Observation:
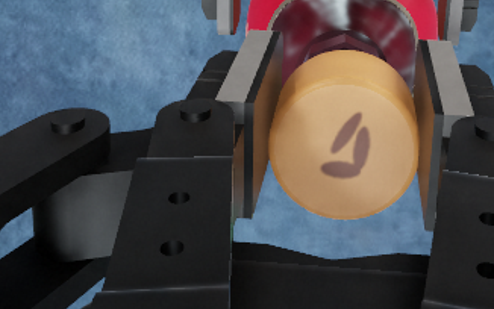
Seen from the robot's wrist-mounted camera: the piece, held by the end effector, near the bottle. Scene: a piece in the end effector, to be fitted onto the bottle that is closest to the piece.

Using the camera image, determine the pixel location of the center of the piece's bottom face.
[345, 116]

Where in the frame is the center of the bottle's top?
[342, 90]

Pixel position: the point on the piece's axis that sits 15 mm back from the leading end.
[344, 145]

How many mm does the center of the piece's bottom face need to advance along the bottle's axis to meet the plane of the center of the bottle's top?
Hard to tell from nearly end-on: roughly 23 to 44 mm. A side view would settle it.

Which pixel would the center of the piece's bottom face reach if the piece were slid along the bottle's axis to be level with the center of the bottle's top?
[344, 87]

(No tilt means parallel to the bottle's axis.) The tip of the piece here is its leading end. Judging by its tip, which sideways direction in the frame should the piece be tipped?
Left

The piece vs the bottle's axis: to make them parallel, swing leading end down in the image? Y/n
Yes

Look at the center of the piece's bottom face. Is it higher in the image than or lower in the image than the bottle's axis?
Higher

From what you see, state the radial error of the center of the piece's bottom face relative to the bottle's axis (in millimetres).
0.7 mm
